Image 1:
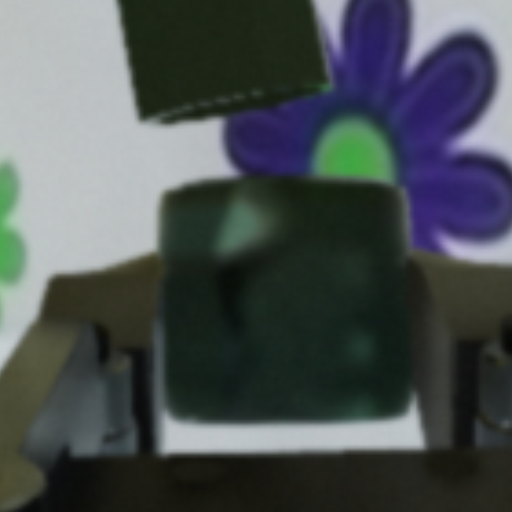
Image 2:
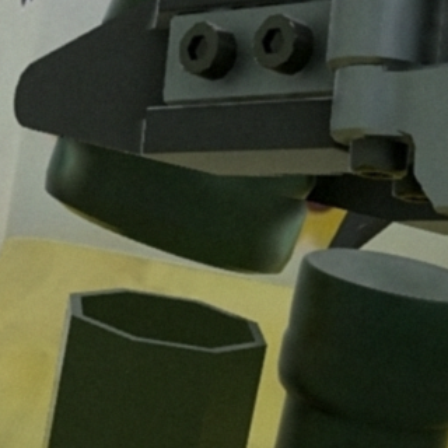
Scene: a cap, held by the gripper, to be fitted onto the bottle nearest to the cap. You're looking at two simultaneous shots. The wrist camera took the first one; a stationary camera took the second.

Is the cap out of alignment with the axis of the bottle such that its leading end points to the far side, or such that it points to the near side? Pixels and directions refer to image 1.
far side
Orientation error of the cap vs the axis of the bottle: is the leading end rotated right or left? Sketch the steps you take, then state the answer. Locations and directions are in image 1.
Leading end at (282, 184)
20 mm back along its center line: (286, 347)
If it were straight, that would be at (314, 344)
The difference has a component of 27.6 px left
At about 8.05 px/mm, that's 27.6 / 8.05 = 3.4 mm
Its rear end leans asin(3.4 / 20) = 10° that way, so its leading end points right
Answer: right
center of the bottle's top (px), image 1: (238, 105)
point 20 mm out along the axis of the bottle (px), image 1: (269, 262)
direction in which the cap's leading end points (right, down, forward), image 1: [-0.02, -0.96, 0.27]
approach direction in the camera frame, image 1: [-0.19, -0.96, 0.22]
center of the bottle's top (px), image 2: (166, 318)
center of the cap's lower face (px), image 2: (161, 236)
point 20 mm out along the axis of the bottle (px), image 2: (195, 164)
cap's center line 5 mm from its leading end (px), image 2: (175, 198)
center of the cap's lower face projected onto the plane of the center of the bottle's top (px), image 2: (145, 320)
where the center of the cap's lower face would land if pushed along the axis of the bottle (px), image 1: (266, 100)
